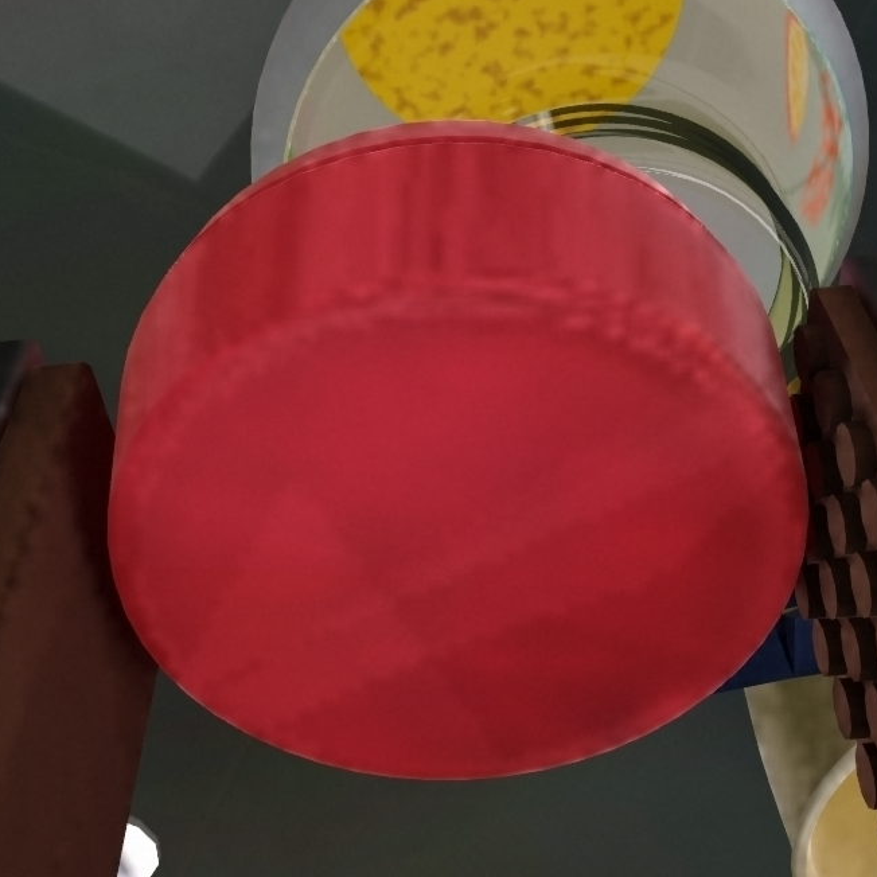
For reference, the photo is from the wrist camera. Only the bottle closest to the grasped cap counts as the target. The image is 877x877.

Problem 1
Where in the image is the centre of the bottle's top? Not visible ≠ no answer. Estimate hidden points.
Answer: (607, 363)
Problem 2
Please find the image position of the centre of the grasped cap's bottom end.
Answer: (451, 373)
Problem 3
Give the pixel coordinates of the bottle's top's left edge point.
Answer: (395, 393)
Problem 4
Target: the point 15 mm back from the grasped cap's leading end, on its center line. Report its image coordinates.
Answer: (460, 541)
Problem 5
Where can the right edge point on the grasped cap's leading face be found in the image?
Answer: (740, 332)
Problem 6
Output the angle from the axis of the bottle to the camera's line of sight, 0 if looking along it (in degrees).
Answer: 30 degrees
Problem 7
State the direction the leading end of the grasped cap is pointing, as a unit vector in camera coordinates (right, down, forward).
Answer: [-0.04, -0.57, 0.82]
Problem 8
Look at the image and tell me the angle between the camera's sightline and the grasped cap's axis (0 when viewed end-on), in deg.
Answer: 38 degrees
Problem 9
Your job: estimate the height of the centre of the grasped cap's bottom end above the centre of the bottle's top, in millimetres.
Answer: 5.2 mm
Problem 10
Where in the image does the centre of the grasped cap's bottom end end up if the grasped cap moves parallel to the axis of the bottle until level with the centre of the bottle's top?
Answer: (450, 335)
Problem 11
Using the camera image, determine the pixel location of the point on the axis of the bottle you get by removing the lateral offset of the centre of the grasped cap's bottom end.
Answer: (617, 402)
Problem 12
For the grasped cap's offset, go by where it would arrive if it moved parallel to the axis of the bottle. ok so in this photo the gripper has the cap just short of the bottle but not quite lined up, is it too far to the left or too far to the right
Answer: too far to the left
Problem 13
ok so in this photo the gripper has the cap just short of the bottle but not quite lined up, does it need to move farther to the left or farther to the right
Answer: farther to the right
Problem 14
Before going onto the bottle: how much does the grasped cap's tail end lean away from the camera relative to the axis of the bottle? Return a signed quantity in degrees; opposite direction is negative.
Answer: 8
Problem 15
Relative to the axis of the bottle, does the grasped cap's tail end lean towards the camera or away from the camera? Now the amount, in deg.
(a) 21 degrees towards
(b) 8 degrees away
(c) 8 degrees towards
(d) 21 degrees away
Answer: b
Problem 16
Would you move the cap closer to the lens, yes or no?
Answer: No
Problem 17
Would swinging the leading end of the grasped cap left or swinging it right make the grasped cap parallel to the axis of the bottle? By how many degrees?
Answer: 0 degrees
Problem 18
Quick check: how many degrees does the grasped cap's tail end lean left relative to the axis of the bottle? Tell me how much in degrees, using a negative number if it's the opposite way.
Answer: 0
